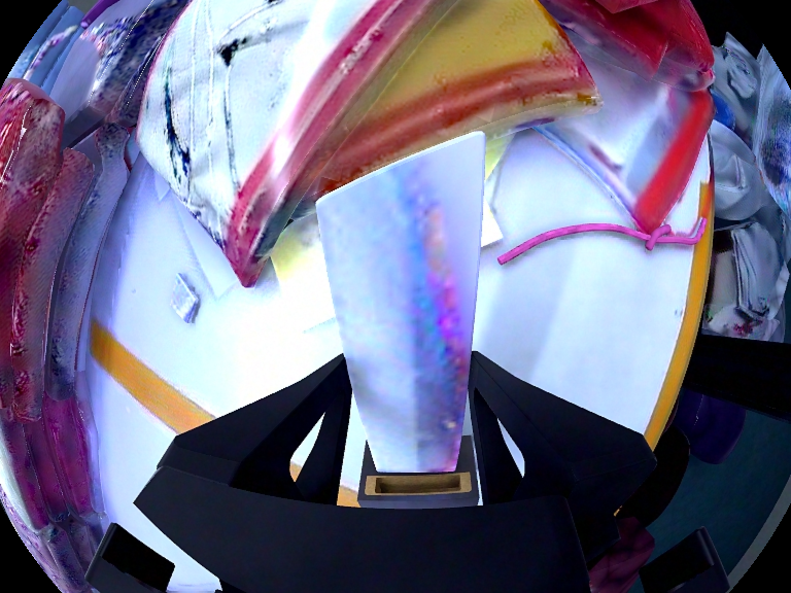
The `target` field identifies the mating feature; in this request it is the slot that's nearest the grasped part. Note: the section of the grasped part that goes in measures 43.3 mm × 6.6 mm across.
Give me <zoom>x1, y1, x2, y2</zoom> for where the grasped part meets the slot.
<zoom>280, 200, 670, 590</zoom>
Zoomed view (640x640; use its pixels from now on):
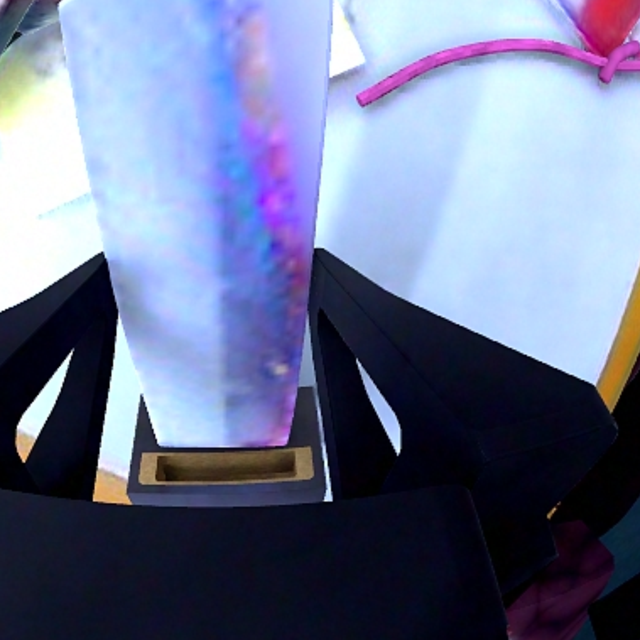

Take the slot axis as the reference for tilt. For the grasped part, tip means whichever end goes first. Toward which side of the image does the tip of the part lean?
Left

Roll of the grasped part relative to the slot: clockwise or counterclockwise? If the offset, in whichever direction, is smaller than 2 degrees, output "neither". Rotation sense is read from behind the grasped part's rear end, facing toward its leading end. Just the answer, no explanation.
neither

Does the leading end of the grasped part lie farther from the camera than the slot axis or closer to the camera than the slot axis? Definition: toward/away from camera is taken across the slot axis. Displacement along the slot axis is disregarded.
farther

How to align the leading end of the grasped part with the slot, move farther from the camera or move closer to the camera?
closer

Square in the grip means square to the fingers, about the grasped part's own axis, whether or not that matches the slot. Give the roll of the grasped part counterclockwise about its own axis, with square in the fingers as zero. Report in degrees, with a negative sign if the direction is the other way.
0

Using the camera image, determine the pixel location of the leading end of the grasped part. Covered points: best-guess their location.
(222, 440)

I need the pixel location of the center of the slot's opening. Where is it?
(225, 468)

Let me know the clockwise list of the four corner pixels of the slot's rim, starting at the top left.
(157, 456), (294, 451), (297, 477), (154, 481)

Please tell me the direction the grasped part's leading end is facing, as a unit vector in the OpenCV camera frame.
[0.05, 0.88, 0.48]

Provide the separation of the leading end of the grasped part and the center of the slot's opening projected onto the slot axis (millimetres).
8 mm

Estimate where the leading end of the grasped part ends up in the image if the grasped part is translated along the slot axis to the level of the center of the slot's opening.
(224, 451)

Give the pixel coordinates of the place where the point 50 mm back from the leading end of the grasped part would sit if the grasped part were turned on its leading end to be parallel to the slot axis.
(208, 348)
